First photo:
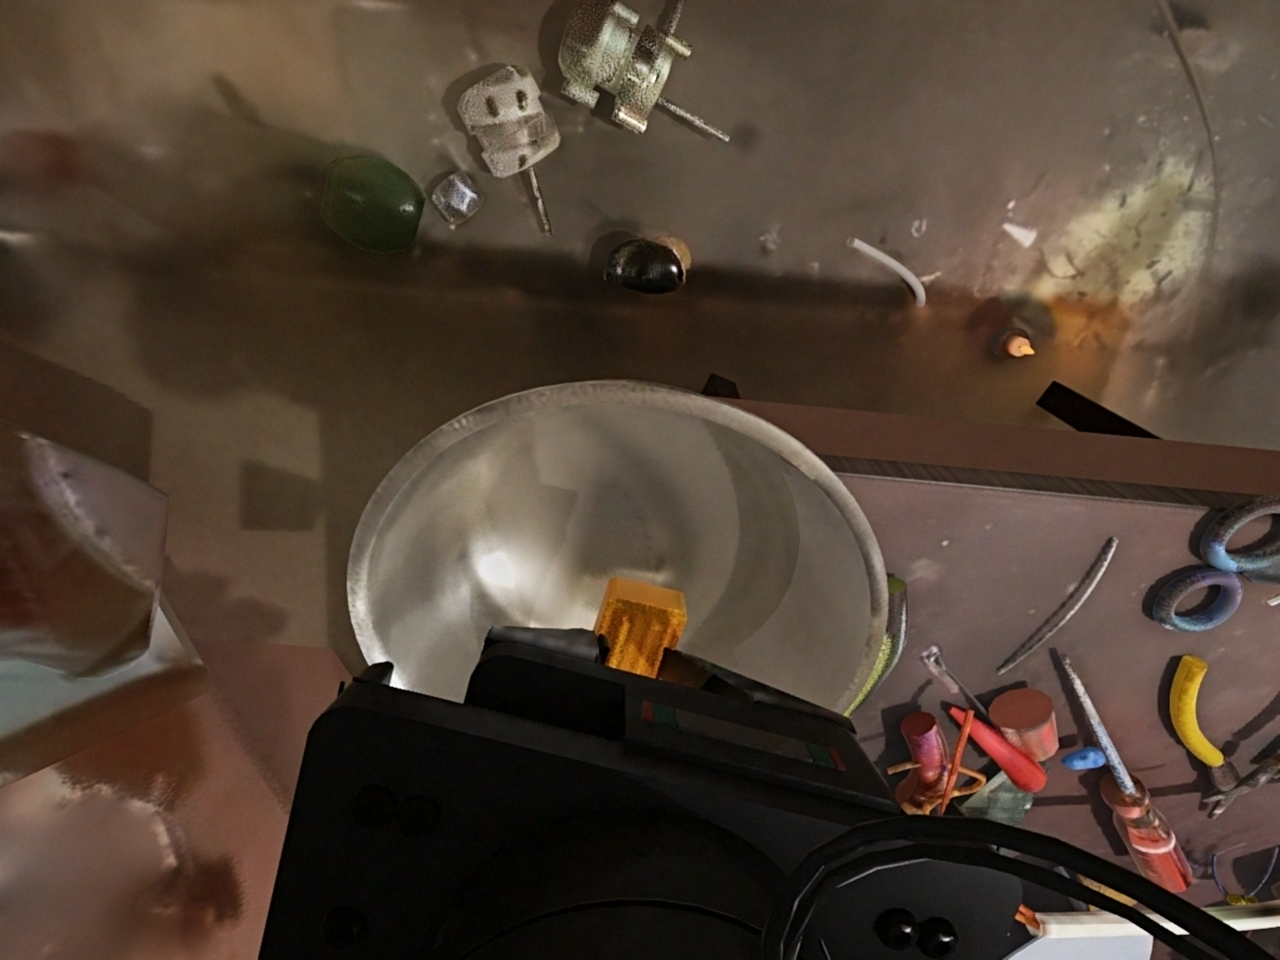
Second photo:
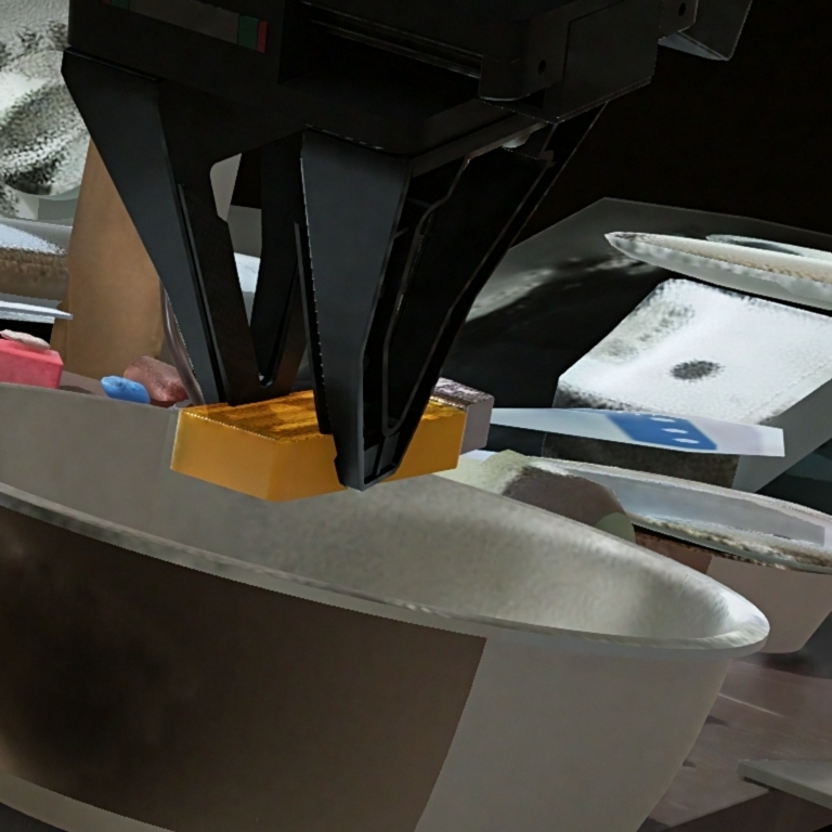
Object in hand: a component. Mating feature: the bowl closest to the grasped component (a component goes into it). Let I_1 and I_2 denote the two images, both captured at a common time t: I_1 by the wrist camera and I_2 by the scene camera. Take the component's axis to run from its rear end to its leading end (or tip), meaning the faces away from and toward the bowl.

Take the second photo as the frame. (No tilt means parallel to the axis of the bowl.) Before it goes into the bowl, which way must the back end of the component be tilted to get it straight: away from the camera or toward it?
The back end must be tilted 5° away from the camera.
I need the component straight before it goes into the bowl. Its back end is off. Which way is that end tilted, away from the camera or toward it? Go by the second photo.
Toward the camera.
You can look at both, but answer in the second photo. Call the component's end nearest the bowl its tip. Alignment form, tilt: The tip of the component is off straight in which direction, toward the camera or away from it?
The tip is off straight by 5° away from the camera.
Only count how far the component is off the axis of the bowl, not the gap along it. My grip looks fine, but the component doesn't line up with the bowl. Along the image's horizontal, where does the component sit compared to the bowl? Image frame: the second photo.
To the right of it.
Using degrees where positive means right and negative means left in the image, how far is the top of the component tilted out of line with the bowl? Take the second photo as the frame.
-4°
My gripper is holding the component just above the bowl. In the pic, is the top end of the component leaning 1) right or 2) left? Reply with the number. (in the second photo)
2
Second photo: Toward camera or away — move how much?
15.4 mm toward the camera.
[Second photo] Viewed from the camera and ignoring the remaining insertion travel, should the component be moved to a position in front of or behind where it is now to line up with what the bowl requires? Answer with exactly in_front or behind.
in_front
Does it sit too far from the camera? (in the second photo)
Yes.
